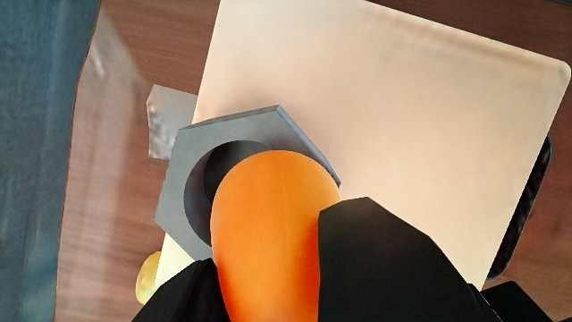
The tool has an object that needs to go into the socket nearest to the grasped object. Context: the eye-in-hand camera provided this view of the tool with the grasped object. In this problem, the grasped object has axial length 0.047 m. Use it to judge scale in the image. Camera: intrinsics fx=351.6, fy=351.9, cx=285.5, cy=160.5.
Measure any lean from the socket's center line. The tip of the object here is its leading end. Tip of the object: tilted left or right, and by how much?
Left by 7°
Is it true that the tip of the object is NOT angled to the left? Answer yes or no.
no
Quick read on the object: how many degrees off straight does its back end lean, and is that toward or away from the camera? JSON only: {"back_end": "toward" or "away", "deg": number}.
{"back_end": "away", "deg": 13}
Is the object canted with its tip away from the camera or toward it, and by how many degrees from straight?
Tip toward the camera, 13°
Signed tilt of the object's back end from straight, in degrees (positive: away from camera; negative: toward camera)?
+13°
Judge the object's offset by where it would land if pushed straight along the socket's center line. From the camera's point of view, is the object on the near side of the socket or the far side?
The near side.
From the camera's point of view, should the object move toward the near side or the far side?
Toward the far side.
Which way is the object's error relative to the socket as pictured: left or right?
Right
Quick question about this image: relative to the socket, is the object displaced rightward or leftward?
It's displaced rightward.
